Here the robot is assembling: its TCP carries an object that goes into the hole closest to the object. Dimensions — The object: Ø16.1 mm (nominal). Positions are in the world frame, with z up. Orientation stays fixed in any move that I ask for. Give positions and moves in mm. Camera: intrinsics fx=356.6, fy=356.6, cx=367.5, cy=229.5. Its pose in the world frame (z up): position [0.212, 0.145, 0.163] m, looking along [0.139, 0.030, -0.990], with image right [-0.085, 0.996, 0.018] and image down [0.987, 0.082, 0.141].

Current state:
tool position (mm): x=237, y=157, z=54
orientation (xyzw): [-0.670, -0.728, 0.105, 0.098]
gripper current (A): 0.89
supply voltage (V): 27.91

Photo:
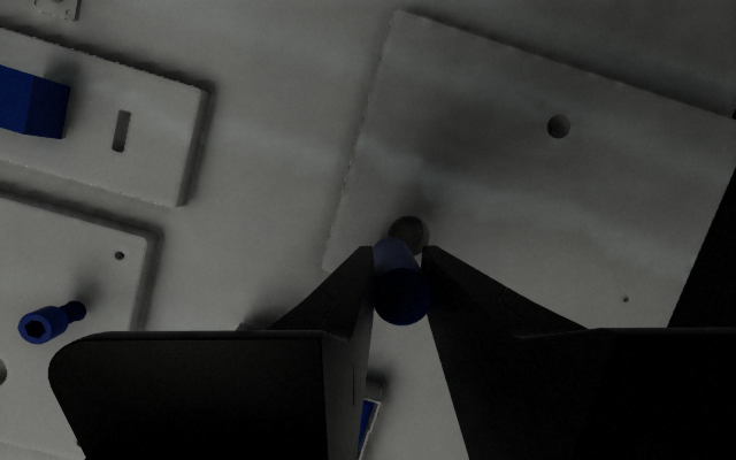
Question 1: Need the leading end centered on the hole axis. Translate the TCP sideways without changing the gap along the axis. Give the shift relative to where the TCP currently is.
x=-8, y=7, z=0
